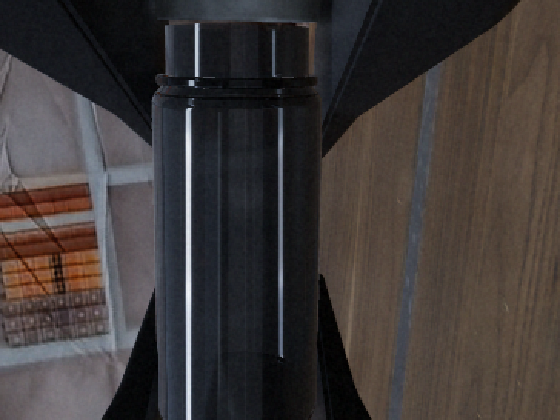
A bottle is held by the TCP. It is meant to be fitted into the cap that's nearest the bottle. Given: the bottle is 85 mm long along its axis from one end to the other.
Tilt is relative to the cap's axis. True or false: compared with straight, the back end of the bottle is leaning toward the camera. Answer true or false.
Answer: true

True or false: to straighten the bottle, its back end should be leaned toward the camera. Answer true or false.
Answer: false
